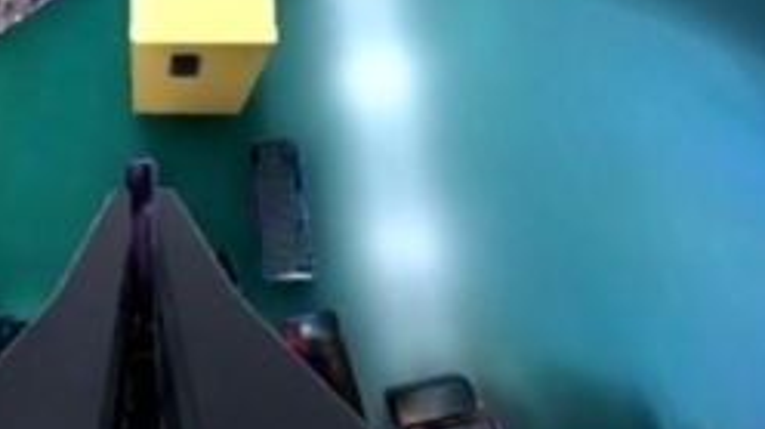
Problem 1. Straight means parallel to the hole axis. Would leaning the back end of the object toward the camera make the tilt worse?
No
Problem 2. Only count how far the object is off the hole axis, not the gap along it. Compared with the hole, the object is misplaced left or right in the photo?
Left
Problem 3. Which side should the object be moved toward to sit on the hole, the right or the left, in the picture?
right
